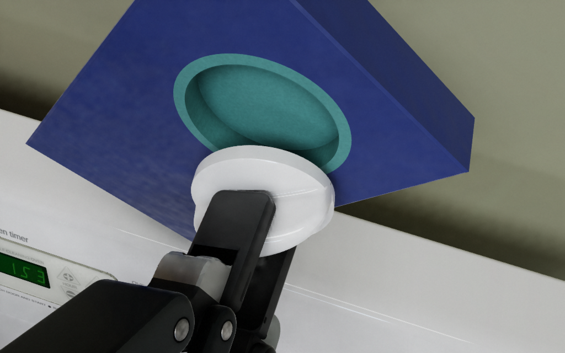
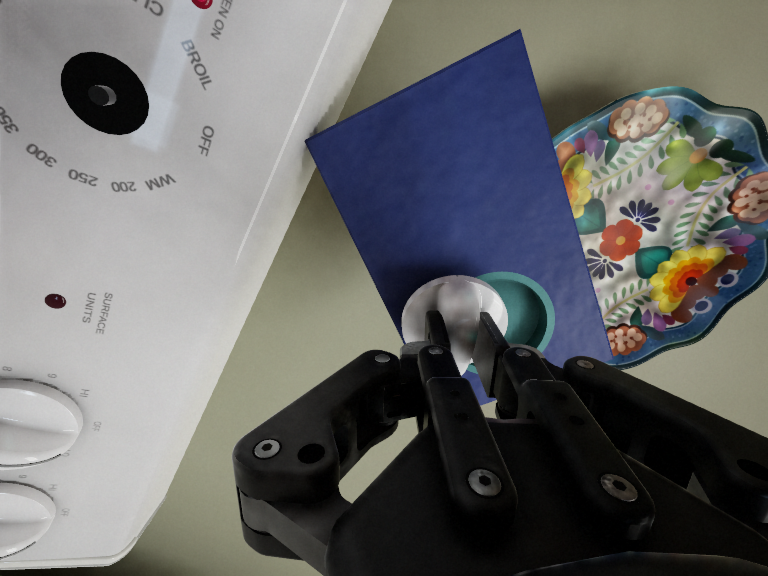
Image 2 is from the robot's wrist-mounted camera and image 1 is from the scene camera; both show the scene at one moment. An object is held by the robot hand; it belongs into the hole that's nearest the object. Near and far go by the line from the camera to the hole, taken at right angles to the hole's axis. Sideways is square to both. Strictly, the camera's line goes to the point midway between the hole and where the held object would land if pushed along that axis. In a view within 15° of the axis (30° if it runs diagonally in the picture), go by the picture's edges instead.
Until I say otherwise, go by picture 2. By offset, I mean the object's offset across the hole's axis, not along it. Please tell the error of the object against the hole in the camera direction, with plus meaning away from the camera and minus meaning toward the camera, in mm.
-18 mm
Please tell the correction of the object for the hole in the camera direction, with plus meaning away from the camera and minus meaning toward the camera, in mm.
+18 mm
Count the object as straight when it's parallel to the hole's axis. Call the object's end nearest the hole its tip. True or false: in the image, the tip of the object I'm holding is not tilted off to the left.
True
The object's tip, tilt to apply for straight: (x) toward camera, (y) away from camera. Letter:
y
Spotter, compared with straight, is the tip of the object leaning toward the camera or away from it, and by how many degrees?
Toward the camera, 9°
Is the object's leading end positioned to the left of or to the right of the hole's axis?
left
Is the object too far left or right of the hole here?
left
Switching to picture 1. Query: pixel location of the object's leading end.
(264, 191)
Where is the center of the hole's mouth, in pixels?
(260, 125)
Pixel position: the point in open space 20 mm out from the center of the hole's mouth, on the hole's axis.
(239, 175)
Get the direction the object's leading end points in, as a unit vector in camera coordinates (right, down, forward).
[0.13, -0.79, 0.60]
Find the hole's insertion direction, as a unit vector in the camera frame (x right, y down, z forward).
[0.29, -0.81, 0.51]
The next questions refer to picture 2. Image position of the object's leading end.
(452, 320)
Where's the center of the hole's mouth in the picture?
(496, 326)
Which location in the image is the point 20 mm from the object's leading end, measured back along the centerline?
(459, 346)
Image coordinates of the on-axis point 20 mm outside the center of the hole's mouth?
(508, 344)
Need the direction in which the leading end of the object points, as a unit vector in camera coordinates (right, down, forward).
[0.01, -0.50, 0.87]
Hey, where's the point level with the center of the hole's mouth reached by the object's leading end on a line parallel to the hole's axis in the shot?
(449, 312)
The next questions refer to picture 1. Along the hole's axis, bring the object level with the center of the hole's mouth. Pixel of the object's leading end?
(272, 171)
